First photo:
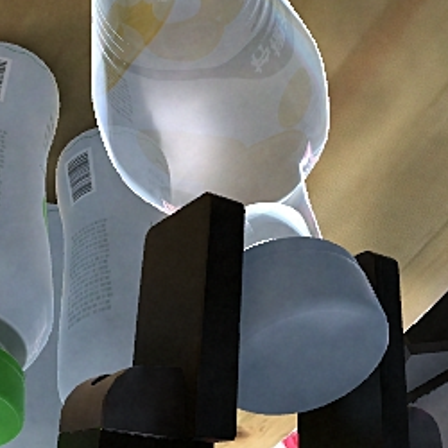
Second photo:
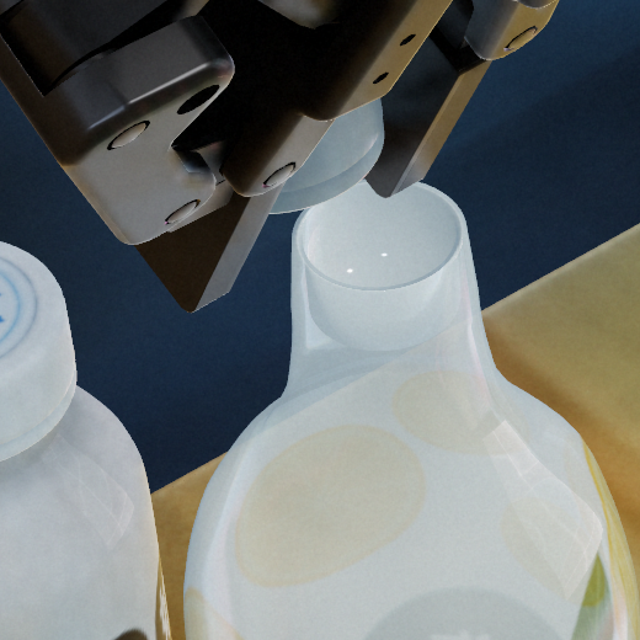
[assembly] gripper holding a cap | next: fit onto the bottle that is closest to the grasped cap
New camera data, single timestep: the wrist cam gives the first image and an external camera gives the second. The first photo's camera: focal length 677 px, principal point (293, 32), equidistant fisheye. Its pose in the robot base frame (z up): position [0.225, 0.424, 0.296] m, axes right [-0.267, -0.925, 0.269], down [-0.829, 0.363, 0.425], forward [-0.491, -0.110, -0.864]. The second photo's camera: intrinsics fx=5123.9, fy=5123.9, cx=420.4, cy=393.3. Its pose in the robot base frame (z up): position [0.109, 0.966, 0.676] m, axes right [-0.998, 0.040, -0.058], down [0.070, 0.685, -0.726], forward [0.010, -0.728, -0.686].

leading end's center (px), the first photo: (279, 301)
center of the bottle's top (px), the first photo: (272, 279)
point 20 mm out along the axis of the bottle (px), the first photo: (299, 354)
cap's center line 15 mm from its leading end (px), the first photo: (305, 365)
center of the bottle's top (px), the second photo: (379, 235)
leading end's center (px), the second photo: (275, 145)
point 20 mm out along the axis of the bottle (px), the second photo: (369, 125)
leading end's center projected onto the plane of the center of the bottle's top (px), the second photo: (285, 238)
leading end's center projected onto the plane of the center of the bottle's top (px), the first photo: (256, 236)

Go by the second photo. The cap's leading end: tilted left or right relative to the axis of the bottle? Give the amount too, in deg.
right, 1°

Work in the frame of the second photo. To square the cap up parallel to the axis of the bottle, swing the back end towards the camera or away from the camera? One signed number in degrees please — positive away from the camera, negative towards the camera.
-2

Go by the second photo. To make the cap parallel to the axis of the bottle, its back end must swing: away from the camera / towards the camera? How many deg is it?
towards, 2°

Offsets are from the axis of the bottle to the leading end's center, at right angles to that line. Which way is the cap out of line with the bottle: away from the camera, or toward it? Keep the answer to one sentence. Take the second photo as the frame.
It is out of line away from the camera.

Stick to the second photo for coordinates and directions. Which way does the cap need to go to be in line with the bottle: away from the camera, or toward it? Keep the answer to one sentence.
It needs to go toward the camera.

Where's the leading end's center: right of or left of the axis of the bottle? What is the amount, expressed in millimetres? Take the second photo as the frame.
left, 13.1 mm

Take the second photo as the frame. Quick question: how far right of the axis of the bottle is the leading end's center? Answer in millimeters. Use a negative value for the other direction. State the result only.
-13.1
